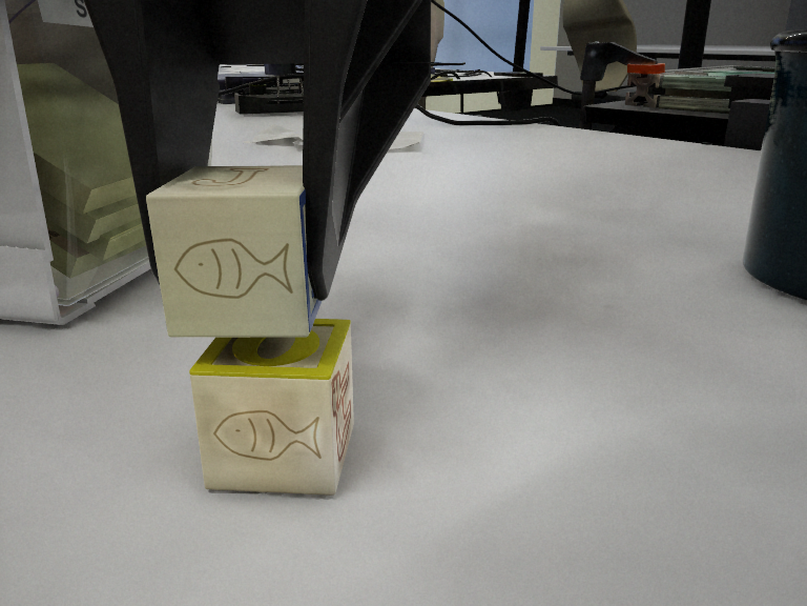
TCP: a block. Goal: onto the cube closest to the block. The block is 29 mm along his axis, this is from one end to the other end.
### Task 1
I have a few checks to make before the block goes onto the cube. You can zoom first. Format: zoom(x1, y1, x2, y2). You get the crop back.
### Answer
zoom(70, 130, 440, 500)
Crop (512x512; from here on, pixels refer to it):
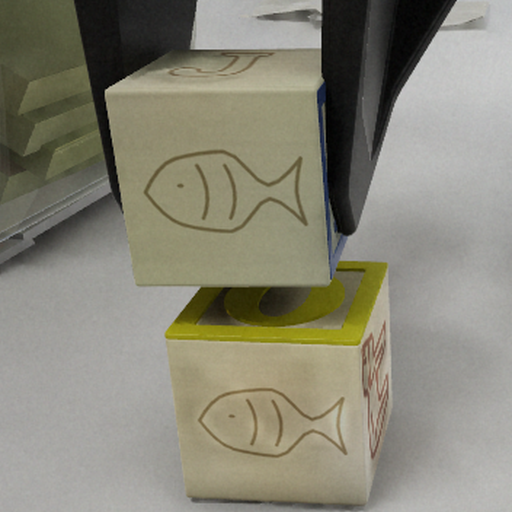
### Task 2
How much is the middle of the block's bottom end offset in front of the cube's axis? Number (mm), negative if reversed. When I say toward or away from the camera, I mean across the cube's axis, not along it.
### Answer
-3.0
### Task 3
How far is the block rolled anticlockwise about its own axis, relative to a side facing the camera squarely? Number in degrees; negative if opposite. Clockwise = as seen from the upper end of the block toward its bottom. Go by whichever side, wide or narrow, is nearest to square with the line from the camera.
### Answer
-15.5
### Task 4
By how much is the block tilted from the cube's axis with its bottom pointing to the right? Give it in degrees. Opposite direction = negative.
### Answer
0.9
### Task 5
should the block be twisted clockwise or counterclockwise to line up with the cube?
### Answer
clockwise
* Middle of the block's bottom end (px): [255, 249]
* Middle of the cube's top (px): [285, 294]
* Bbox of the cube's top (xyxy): [161, 256, 389, 341]
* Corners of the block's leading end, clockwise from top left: [192, 218], [357, 217], [331, 288], [133, 288]
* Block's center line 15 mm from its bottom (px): [245, 159]
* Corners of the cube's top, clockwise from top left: [223, 256], [389, 261], [360, 341], [161, 334]
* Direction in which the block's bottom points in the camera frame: [0.02, 0.93, 0.37]
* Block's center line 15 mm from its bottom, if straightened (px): [247, 159]
